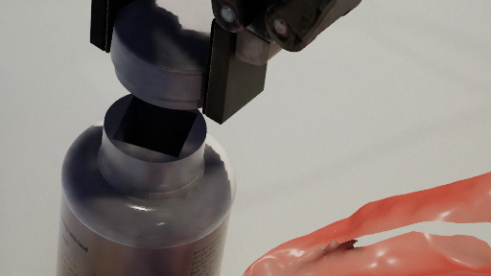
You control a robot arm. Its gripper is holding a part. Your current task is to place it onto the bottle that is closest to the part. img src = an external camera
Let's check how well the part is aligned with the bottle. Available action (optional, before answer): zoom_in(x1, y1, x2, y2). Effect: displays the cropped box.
zoom_in(30, 0, 250, 220)
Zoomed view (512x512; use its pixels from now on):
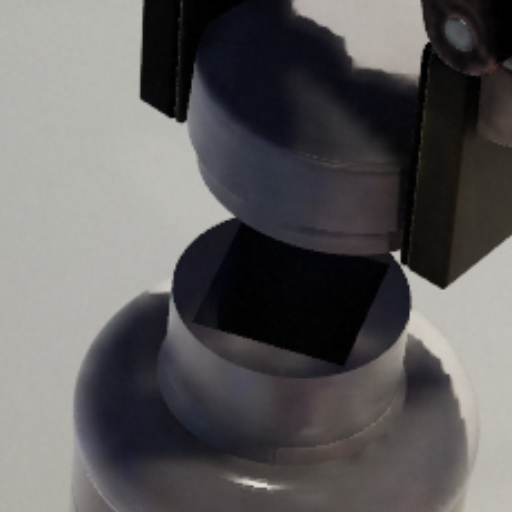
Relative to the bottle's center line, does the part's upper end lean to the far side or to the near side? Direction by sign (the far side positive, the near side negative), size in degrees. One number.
4.1
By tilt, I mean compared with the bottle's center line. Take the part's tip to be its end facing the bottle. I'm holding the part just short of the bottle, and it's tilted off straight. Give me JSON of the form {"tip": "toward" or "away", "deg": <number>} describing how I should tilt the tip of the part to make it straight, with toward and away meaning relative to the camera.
{"tip": "away", "deg": 4.1}
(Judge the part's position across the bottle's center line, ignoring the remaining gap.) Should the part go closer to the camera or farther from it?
Closer
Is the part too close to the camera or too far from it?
Too far
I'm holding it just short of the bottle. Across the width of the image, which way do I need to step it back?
To the left.
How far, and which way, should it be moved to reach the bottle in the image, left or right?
3.4 mm left
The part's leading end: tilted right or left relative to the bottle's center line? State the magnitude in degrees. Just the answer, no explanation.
2.4° left
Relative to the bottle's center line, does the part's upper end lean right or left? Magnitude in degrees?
2.4° right
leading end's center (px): (334, 165)
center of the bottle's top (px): (292, 292)
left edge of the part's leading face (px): (196, 143)
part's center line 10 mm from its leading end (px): (345, 104)
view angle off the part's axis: 52.1°
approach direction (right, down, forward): [-0.12, 0.71, 0.69]
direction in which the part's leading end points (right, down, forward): [-0.17, 0.75, 0.64]
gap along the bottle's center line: 17.8 mm
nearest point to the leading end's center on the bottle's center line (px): (304, 193)
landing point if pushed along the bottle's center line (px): (321, 263)
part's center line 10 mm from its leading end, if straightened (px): (341, 107)
